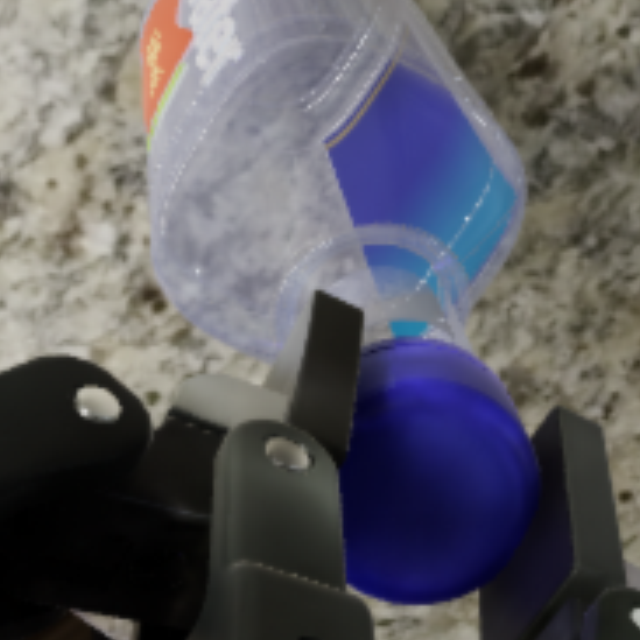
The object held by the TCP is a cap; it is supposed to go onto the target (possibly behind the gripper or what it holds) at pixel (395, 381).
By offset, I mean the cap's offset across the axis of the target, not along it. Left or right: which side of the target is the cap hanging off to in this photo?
left

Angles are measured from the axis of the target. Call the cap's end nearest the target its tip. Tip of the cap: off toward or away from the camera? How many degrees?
Away, 19°

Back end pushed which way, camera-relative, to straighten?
Away from the camera.

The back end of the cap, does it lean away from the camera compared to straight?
No

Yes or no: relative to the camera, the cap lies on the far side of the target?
No
